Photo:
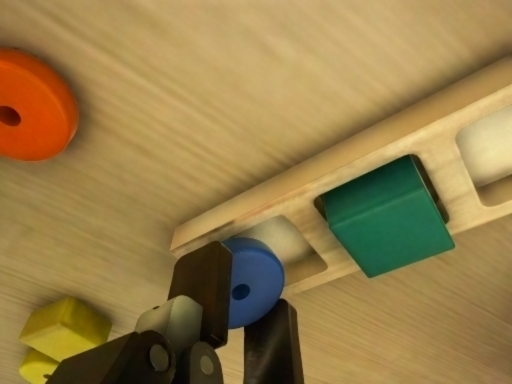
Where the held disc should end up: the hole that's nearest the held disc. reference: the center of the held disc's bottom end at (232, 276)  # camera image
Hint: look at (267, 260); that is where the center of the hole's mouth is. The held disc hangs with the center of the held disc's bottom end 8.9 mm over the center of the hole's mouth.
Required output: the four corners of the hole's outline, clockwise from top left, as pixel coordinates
(200, 250), (282, 212), (331, 269), (255, 298)
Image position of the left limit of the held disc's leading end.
(185, 285)
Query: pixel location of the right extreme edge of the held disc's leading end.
(275, 267)
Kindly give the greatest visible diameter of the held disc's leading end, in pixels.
95 px
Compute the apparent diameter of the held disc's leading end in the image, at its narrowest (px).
72 px
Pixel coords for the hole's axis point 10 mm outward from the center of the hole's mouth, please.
(267, 279)
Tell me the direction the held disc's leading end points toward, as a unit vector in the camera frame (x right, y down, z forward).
[-0.35, -0.41, 0.84]
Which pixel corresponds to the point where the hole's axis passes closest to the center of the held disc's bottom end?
(267, 277)
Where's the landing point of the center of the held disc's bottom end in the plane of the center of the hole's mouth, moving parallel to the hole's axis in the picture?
(233, 258)
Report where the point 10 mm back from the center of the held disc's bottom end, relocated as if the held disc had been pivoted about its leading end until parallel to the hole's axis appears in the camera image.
(230, 297)
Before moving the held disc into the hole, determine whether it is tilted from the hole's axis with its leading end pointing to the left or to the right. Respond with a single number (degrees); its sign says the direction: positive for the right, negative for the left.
-21
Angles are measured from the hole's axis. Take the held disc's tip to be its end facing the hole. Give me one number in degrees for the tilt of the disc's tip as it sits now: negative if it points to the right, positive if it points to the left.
+21°
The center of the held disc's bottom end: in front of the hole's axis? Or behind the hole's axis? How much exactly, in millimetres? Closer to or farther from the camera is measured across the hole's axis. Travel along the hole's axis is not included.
In front, 0.1 mm
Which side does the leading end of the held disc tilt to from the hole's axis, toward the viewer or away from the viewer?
Away
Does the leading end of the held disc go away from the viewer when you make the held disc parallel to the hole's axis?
No
